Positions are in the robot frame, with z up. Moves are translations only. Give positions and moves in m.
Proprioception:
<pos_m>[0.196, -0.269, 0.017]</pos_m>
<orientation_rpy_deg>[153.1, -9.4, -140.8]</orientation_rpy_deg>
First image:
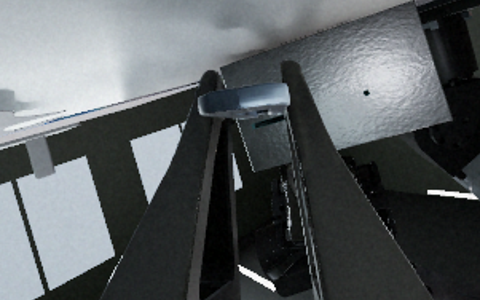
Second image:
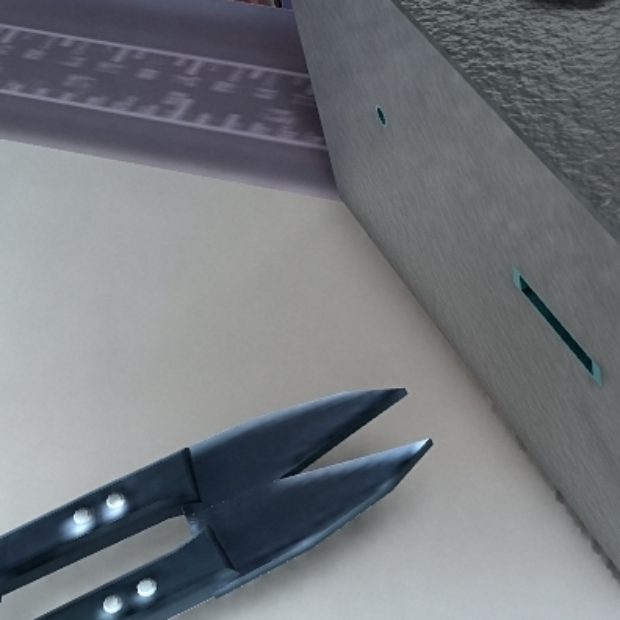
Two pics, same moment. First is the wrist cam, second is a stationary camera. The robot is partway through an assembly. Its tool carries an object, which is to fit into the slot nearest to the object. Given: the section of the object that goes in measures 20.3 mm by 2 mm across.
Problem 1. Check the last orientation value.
[153.1, -9.4, -140.8]
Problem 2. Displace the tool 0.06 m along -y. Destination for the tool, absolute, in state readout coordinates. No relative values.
[0.196, -0.329, 0.017]
